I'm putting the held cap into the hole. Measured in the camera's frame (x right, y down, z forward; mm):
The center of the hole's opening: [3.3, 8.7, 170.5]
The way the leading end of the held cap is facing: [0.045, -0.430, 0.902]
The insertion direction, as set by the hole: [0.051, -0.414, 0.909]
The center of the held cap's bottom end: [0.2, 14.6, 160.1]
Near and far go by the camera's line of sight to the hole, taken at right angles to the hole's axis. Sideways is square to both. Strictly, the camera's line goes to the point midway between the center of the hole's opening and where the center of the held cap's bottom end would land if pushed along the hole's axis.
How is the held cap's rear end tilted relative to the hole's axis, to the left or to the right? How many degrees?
0°
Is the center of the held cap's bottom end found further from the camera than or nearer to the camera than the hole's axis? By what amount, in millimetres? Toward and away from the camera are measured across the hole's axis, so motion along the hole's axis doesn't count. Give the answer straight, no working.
1.2 mm further
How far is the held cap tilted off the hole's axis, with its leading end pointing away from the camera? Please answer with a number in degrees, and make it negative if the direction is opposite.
-1
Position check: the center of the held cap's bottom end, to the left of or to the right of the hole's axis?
left
